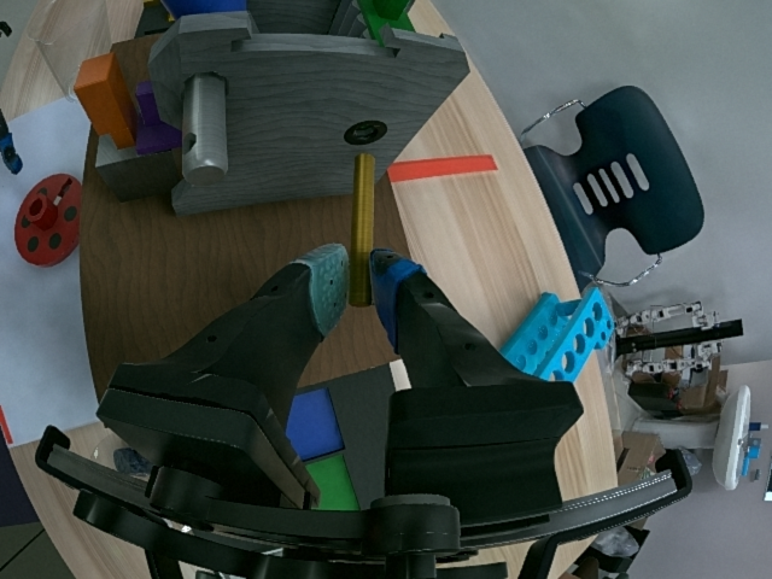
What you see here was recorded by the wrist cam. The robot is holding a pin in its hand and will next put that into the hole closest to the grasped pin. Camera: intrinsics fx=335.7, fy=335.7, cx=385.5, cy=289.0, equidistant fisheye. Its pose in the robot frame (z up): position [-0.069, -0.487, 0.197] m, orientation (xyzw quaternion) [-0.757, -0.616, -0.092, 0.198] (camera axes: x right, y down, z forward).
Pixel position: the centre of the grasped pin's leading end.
(364, 158)
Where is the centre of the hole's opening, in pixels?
(365, 132)
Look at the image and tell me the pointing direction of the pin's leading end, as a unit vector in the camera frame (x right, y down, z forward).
[0.00, -0.98, 0.22]
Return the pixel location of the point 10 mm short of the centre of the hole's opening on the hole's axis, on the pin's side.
(370, 153)
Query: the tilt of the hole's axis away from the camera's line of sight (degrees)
58°
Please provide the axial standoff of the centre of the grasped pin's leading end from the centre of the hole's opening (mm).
9.3 mm
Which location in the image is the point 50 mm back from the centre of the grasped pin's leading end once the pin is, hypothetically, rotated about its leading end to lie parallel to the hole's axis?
(392, 278)
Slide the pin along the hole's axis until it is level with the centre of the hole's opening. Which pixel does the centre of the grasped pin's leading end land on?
(360, 139)
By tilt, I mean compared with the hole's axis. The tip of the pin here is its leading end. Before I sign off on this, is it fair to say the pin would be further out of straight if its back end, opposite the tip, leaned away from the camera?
No
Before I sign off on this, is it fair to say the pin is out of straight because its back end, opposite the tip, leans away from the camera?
No
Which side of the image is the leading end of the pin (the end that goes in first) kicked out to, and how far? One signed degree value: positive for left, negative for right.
-12°
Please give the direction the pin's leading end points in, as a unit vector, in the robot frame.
[-0.97, 0.25, -0.01]
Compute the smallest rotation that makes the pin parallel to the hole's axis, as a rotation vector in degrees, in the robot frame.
[0, 1, 15]
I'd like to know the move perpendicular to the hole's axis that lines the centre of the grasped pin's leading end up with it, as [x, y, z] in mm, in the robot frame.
[0.0, 0.8, 4.7]
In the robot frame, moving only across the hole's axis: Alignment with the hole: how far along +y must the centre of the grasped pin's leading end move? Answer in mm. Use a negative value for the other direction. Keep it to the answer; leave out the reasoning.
0.8
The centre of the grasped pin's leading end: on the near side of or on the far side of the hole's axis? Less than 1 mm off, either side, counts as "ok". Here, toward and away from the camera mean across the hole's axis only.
far side
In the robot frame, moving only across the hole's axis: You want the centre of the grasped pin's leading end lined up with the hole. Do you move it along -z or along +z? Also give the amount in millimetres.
+z, 4.7 mm
